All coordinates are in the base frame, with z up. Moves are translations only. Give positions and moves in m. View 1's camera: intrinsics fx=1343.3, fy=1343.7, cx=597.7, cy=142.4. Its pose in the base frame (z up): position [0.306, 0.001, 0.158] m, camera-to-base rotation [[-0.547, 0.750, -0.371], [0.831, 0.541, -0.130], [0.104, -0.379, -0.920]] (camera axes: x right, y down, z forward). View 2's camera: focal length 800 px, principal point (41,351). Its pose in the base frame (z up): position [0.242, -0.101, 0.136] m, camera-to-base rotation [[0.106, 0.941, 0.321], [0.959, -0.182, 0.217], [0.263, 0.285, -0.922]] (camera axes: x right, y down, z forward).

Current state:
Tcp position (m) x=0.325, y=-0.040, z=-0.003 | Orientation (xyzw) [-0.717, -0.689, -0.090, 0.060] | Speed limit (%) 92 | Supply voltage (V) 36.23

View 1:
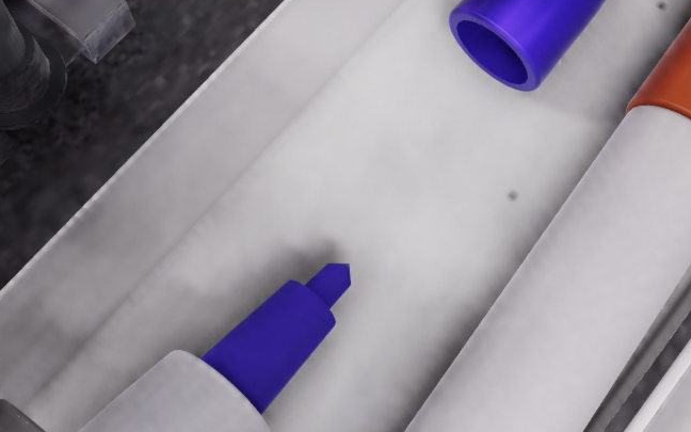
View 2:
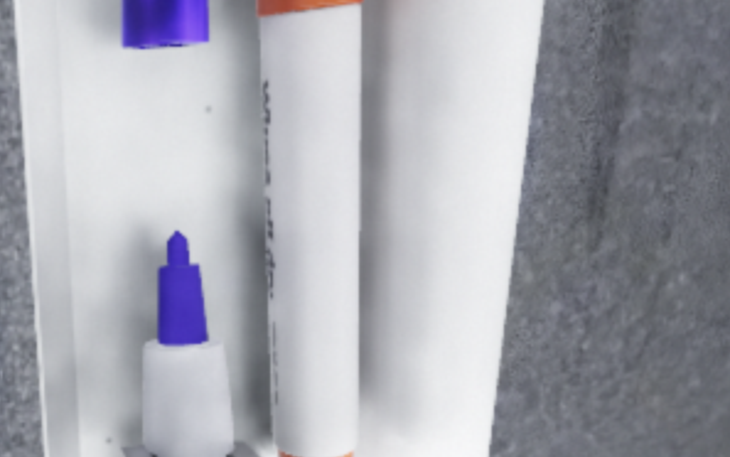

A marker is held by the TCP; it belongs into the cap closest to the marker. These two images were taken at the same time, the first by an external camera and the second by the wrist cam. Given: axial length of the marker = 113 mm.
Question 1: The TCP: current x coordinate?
0.325 m
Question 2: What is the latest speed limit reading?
92%
